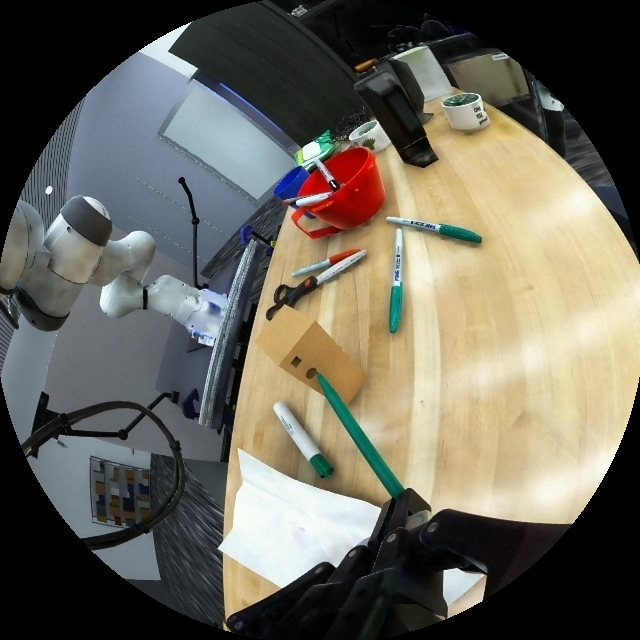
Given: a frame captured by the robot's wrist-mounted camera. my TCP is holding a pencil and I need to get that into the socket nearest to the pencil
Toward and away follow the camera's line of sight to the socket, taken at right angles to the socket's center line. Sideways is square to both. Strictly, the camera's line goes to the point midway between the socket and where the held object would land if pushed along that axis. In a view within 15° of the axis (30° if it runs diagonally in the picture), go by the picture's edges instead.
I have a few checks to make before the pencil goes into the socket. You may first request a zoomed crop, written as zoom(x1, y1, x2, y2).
zoom(270, 340, 370, 440)
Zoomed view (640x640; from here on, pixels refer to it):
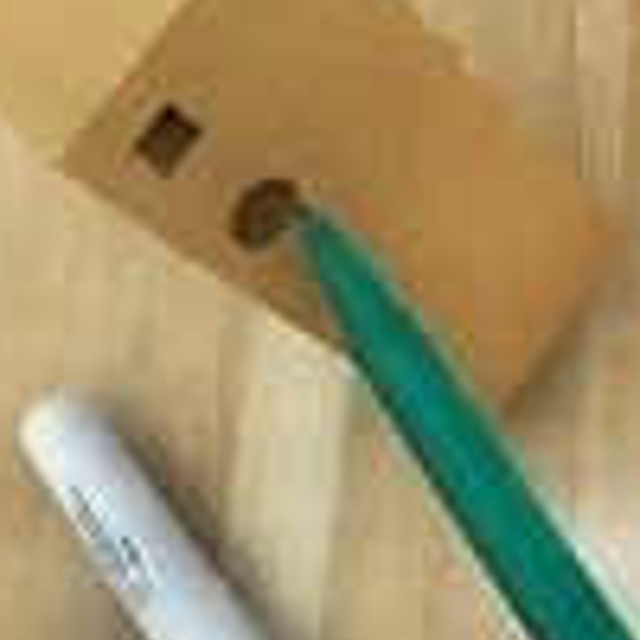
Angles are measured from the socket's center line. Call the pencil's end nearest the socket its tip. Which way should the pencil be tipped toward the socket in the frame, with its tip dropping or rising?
dropping
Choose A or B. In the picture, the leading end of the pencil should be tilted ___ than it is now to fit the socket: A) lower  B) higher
A
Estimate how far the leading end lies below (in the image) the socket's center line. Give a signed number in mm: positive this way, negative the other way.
-3.5
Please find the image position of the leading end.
(299, 204)
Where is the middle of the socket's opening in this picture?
(264, 213)
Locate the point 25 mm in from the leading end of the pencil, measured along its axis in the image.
(395, 355)
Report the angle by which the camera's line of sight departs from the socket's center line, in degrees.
48 deg
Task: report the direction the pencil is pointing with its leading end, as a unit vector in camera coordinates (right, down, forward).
[-0.43, -0.51, 0.74]
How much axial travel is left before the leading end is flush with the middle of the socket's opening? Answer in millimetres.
2.8 mm
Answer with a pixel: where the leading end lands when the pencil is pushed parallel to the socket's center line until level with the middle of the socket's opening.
(285, 194)
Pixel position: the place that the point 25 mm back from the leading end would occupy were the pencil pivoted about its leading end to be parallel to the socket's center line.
(434, 309)
